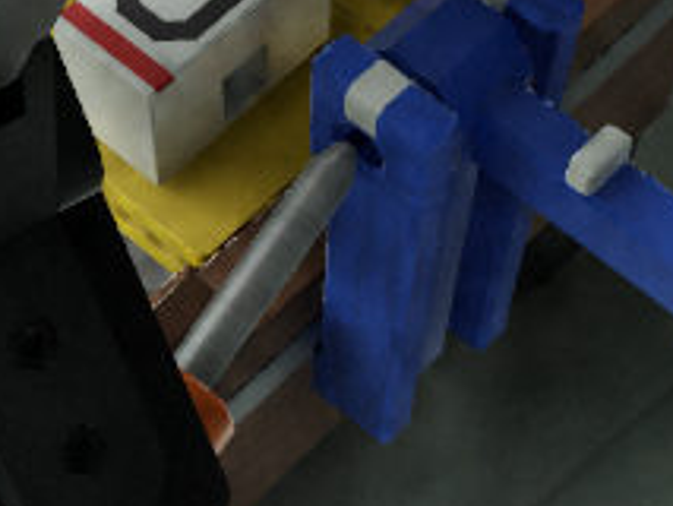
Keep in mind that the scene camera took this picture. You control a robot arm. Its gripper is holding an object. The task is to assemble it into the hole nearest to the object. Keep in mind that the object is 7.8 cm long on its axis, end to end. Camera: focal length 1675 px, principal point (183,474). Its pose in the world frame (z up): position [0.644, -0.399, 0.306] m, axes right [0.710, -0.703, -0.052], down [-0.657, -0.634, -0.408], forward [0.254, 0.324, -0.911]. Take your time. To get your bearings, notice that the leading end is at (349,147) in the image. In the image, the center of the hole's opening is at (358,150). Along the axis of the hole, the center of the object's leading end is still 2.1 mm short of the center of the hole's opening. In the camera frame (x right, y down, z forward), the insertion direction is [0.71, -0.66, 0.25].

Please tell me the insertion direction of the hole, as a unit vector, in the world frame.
[1.00, 0.00, 0.00]

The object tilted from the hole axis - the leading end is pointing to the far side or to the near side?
near side

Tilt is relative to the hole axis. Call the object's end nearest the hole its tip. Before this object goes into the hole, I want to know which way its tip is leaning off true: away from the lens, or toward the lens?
Toward the lens

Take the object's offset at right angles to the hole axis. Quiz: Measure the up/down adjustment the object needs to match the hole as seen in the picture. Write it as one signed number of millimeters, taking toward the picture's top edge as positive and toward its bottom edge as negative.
-1 mm

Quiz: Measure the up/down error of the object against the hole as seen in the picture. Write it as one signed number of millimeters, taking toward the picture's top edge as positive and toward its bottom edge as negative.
+1 mm

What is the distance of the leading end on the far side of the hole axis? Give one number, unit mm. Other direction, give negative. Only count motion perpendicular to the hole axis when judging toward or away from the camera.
-3

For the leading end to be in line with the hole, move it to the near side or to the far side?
far side

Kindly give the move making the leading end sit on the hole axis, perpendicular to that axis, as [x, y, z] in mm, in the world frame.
[0.0, 0.3, -3.1]

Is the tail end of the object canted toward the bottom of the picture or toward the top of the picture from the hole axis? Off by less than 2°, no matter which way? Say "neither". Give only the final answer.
down

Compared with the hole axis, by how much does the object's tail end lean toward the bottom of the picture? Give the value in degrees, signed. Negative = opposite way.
12.7

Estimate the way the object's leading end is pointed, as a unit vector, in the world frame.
[0.97, 0.16, 0.17]
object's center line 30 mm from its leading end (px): (209,347)
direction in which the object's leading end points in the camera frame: [0.56, -0.81, 0.14]
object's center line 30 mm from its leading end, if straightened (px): (172,305)
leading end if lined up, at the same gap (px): (346,161)
